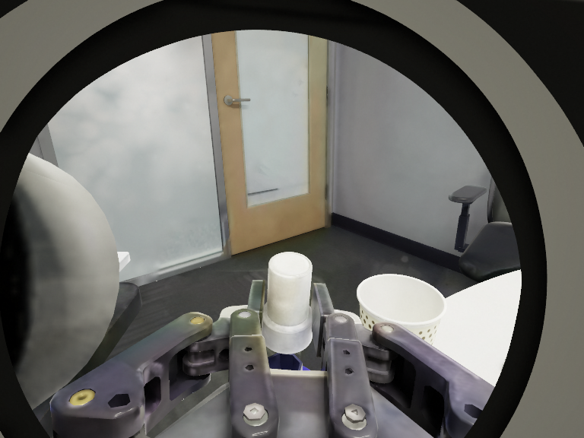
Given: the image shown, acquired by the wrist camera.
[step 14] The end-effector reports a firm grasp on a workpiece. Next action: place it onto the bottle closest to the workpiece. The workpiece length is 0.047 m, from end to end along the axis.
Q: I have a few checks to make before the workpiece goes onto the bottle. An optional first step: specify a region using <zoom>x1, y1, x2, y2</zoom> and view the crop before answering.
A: <zoom>170, 200, 390, 420</zoom>
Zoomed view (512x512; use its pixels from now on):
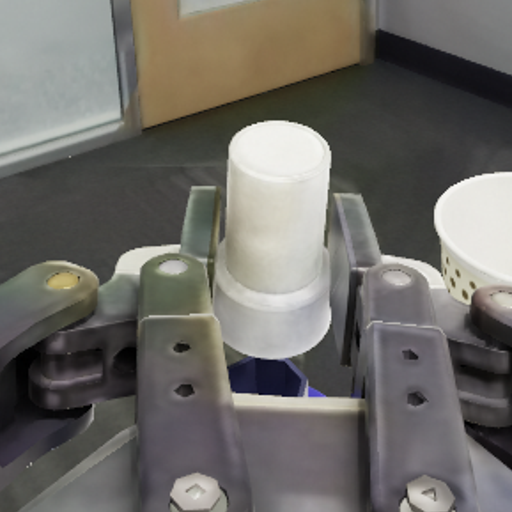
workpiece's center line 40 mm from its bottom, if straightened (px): x=265, y=159
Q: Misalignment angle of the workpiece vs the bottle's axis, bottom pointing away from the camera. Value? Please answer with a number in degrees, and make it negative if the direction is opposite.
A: +9
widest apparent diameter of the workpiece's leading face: 122 px
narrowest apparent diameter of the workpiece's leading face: 93 px
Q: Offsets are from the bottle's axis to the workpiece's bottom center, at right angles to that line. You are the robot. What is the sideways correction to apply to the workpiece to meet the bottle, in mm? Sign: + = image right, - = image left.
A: -2.6 mm
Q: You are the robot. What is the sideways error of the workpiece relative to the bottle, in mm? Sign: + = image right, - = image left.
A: +2.6 mm
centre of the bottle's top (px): x=261, y=385
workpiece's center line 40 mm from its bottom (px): x=279, y=174
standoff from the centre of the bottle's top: 24.0 mm
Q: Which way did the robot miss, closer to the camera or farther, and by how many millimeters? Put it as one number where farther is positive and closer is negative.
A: -2.1 mm
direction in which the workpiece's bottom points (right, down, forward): [-0.06, 0.88, 0.47]
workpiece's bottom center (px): x=269, y=310
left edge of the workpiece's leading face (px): x=208, y=310
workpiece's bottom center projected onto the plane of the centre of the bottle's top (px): x=272, y=391
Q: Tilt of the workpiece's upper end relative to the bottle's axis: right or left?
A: right
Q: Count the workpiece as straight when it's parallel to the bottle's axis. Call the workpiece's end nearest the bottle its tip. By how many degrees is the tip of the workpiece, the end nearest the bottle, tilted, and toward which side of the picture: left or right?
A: 4° to the left
